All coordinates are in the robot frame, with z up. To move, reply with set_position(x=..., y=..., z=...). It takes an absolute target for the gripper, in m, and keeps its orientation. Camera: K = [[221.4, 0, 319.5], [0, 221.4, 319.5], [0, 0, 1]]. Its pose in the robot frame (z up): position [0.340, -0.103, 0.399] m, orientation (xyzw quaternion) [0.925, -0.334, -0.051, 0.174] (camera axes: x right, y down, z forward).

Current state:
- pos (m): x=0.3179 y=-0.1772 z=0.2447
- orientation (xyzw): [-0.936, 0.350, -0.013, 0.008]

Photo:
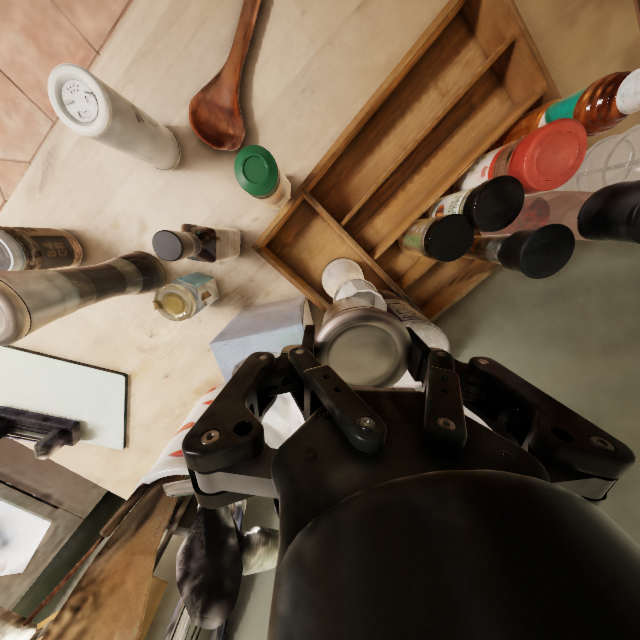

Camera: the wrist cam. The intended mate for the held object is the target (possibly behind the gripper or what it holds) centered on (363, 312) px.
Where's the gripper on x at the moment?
0.3179

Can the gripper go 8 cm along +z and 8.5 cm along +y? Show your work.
Now at x=0.3179 y=-0.1772 z=0.2447
Move by x=0.0000 y=0.0850 z=0.0800
x: 0.3179 + 0.0000 = 0.3179
y: -0.1772 + 0.0850 = -0.0922
z: 0.2447 + 0.0800 = 0.3247
Answer: set_position(x=0.3179, y=-0.0922, z=0.3247)

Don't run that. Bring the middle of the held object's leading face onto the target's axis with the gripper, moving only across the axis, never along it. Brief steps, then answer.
Now at x=0.3179 y=-0.1772 z=0.2447
Move by x=0.0144 y=-0.0015 z=0.0000
x: 0.3179 + 0.0144 = 0.3323
y: -0.1772 - 0.0015 = -0.1787
z: 0.2447 + 0.0000 = 0.2447
Answer: set_position(x=0.3323, y=-0.1787, z=0.2447)
